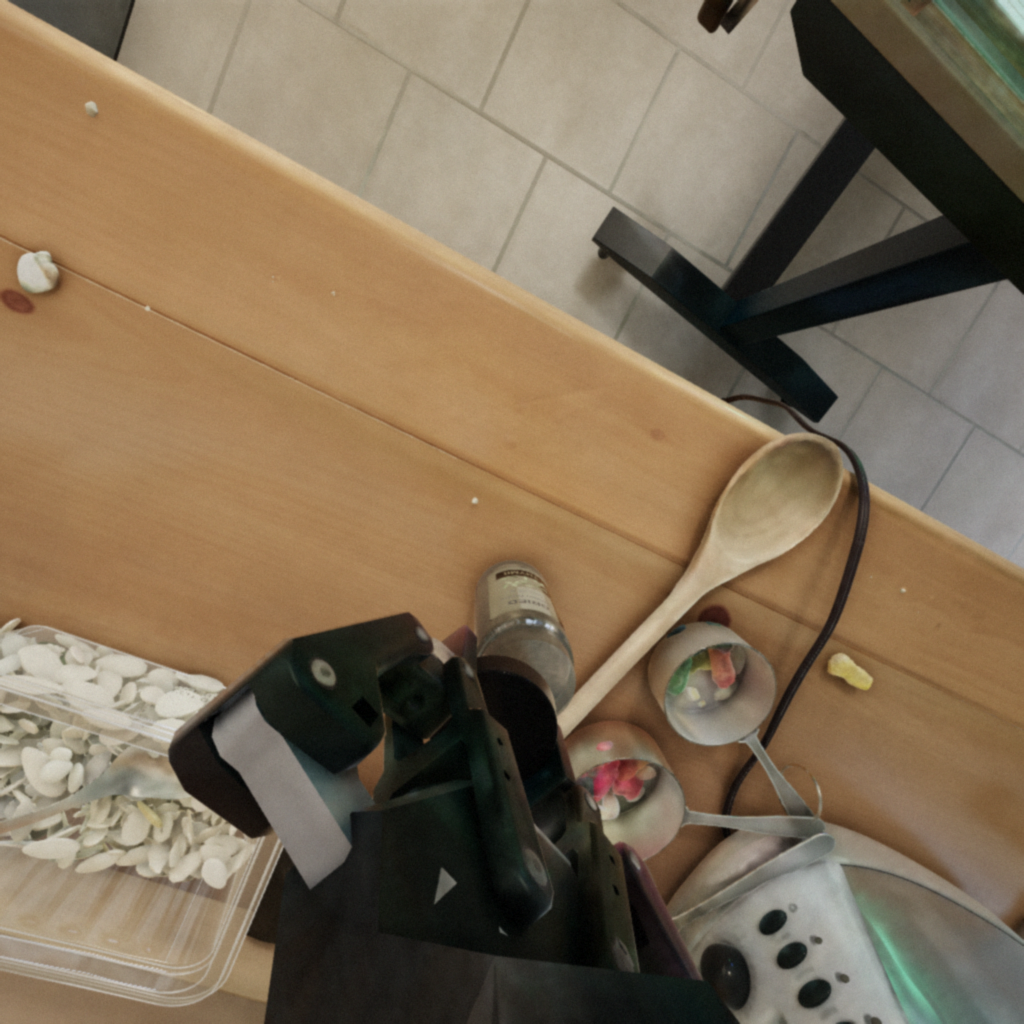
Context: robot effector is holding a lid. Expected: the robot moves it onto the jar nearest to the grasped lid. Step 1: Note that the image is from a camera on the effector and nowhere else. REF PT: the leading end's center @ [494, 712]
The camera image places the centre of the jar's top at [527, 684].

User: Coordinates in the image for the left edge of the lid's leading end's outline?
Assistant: [433, 718]

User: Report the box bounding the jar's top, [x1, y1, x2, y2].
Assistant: [478, 639, 575, 727]

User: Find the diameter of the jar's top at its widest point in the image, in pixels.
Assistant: 98

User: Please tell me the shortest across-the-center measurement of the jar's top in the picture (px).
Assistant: 87

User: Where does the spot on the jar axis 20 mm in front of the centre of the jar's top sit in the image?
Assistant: [534, 720]

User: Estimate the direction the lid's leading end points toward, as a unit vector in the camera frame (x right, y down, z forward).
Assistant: [0.00, -0.16, 0.99]

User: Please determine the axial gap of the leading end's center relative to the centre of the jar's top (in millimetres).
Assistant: 5.8

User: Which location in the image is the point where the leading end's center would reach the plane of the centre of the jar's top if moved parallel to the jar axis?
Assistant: [493, 702]

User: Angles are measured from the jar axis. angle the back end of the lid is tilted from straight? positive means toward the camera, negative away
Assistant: +3.7°

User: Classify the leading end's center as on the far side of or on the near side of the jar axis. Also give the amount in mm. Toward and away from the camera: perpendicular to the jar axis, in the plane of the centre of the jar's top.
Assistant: 5.3 mm to the far side

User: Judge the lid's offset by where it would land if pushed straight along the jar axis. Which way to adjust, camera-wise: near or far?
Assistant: Near.
